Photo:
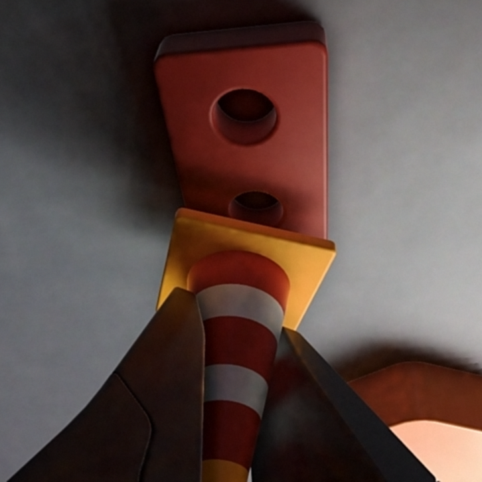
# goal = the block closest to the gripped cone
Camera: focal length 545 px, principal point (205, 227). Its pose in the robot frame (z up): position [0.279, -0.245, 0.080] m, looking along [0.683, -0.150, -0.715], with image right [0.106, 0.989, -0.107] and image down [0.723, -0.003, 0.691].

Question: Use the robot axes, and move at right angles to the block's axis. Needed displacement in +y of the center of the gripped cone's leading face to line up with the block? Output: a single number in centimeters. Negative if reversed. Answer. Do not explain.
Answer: 0.3
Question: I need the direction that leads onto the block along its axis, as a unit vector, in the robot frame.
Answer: [0.00, 0.00, -1.00]
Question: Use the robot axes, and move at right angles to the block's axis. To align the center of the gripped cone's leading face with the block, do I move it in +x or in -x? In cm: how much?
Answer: -x, 2.1 cm
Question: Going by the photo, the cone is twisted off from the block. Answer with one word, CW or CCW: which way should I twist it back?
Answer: CCW
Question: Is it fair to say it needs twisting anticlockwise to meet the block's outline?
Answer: Yes
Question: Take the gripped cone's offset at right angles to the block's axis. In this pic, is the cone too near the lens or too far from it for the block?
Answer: Too far
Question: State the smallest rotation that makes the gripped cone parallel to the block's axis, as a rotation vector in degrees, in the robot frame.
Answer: [0, 1, 0]
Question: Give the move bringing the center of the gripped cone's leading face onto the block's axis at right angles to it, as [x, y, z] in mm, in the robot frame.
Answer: [-21.0, 3.0, 0.0]
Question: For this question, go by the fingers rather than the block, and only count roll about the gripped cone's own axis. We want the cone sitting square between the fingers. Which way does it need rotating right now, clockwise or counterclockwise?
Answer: It needs rotating clockwise, by 13.1°.
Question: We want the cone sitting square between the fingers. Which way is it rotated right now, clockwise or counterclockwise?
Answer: Right now it's rotated counterclockwise, by 13.1°.
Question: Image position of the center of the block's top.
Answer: (251, 169)
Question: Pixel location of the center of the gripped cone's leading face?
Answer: (239, 275)
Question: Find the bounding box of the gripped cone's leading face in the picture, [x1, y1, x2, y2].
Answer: [156, 205, 337, 332]
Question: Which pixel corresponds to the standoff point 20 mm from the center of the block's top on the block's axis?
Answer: (244, 256)
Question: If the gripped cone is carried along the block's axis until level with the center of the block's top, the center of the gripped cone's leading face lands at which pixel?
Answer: (240, 255)
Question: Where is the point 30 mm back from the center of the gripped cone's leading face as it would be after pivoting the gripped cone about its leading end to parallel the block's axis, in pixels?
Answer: (226, 427)
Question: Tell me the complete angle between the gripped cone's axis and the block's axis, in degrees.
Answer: 0.7 degrees
